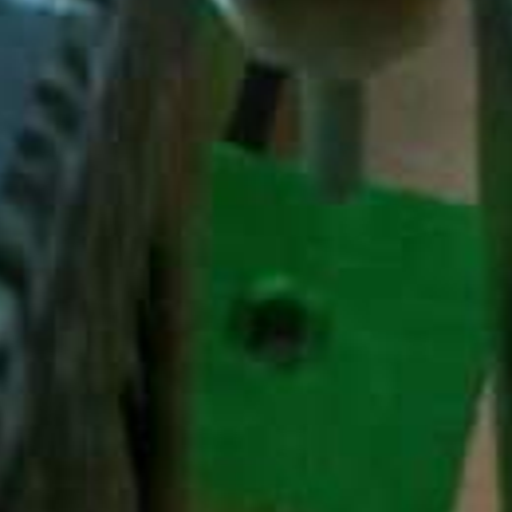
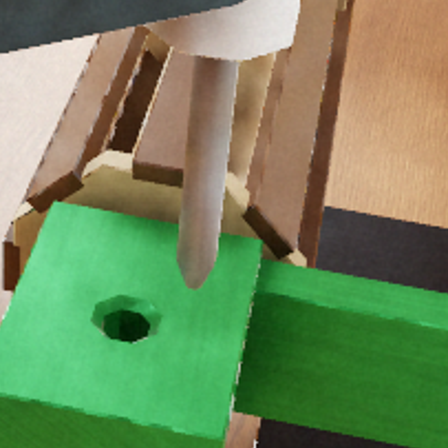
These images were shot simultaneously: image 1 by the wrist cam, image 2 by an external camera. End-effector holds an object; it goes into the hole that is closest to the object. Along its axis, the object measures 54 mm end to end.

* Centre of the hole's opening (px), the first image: (278, 325)
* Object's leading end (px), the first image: (336, 196)
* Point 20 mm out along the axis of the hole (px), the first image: (273, 211)
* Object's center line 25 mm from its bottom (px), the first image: (335, 31)
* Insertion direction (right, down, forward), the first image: [0.04, 0.49, 0.87]
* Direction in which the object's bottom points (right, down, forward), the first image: [0.06, 0.47, 0.88]
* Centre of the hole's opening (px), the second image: (126, 318)
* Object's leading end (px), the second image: (193, 286)
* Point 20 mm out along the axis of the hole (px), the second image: (140, 178)
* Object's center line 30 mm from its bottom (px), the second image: (218, 41)
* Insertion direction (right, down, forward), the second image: [-0.09, 0.74, 0.66]
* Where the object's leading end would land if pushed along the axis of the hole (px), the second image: (185, 345)
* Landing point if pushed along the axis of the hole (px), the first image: (335, 247)

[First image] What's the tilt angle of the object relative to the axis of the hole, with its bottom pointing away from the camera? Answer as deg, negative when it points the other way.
2

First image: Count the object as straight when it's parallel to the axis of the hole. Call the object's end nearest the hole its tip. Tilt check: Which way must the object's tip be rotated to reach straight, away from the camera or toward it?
The tip must be rotated 2° toward the camera.

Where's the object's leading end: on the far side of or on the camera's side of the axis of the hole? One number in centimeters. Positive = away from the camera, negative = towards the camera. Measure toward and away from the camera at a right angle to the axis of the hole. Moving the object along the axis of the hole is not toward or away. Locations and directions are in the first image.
0.65

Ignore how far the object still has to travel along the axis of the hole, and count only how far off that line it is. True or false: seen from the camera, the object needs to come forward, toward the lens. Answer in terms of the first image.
True

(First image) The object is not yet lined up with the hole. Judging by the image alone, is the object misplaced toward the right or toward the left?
Toward the right

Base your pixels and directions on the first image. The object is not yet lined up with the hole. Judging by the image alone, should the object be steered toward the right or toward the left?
Toward the left

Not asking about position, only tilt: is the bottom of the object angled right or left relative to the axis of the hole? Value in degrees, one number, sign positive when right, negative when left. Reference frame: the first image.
1
